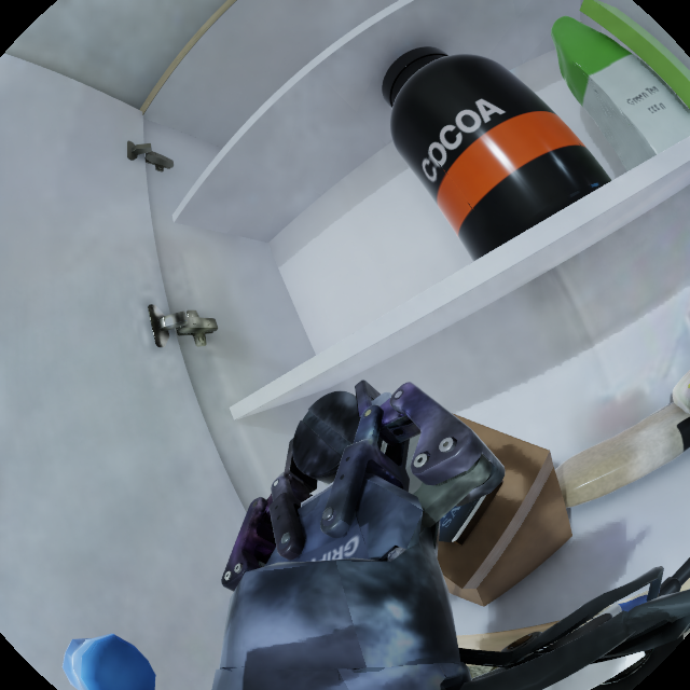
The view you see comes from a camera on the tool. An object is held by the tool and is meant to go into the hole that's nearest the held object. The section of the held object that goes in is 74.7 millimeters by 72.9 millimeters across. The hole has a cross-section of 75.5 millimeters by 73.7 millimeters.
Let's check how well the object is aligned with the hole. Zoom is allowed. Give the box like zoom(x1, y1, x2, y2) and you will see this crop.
zoom(260, 340, 570, 650)
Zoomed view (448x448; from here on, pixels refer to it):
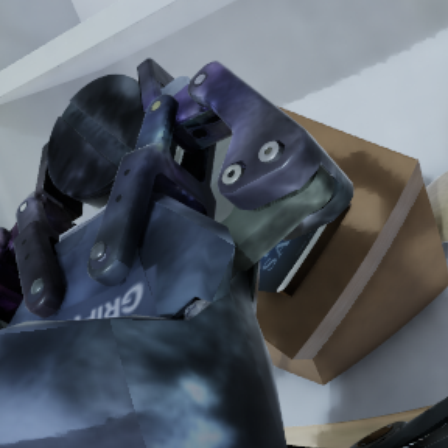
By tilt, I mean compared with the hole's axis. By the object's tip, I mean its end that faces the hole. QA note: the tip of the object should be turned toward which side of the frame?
Left
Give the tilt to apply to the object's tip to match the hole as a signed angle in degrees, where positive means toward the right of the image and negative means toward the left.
-3°
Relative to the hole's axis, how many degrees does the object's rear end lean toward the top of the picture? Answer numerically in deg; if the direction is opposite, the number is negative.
-3
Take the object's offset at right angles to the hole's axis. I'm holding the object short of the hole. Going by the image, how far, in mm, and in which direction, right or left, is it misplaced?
3 mm, left
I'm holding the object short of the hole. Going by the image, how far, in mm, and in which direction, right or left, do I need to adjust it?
3 mm, right
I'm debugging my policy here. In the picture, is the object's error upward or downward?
Upward
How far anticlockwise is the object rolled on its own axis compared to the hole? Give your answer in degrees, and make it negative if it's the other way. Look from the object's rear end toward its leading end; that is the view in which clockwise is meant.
-1
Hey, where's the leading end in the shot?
(271, 221)
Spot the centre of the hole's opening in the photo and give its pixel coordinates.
(279, 225)
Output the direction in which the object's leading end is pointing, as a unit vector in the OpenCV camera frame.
[0.65, 0.56, 0.52]
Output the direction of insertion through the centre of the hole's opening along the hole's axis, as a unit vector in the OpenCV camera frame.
[0.60, 0.62, 0.50]
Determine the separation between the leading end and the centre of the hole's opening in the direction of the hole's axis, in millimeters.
6
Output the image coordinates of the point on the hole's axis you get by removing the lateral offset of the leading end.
(276, 223)
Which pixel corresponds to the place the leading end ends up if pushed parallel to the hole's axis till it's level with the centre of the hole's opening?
(274, 224)
